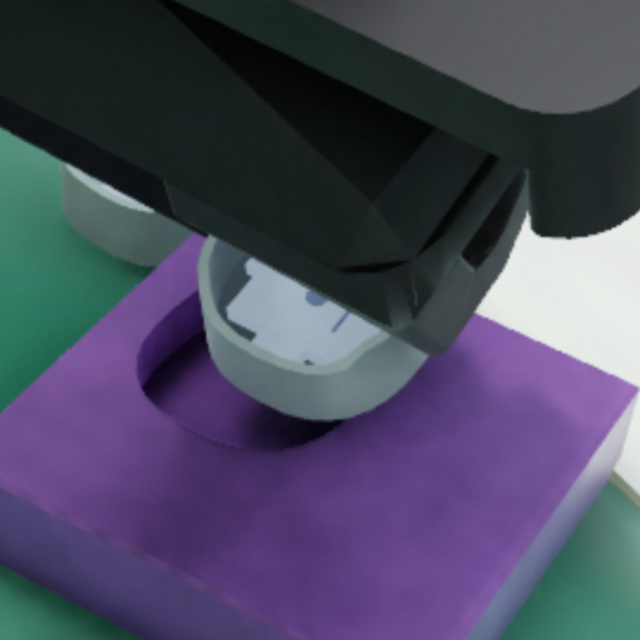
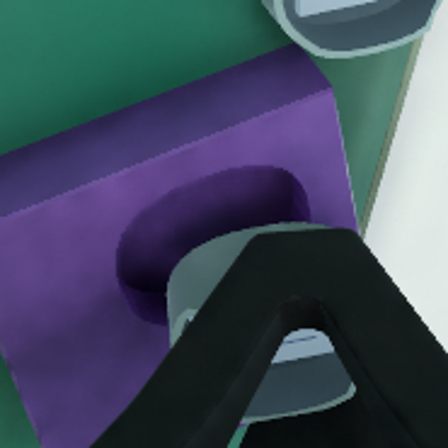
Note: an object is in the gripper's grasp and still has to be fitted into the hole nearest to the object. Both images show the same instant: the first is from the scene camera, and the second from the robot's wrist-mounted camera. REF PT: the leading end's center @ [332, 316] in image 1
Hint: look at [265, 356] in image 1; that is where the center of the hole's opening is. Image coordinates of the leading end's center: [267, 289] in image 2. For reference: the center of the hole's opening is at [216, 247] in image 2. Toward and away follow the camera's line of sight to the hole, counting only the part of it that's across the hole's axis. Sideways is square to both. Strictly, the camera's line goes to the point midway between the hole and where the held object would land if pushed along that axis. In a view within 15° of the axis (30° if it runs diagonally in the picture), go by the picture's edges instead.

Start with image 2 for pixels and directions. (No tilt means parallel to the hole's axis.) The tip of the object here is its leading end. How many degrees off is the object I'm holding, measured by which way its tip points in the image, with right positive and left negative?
14°

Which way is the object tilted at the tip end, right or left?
Right

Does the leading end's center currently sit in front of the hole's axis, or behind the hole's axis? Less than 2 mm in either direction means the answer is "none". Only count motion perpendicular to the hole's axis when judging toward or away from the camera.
Behind

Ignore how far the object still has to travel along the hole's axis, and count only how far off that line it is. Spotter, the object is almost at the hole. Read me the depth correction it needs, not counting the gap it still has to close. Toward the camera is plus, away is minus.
+6.4 mm
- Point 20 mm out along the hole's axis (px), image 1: [276, 222]
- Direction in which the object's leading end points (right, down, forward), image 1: [-0.01, 0.53, 0.85]
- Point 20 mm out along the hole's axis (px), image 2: [267, 344]
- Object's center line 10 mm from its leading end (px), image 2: [277, 343]
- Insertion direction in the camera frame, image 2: [-0.35, -0.41, 0.84]
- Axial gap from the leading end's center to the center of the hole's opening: 6.0 mm
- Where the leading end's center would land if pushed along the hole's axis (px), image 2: [252, 262]
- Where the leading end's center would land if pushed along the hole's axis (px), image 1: [327, 354]
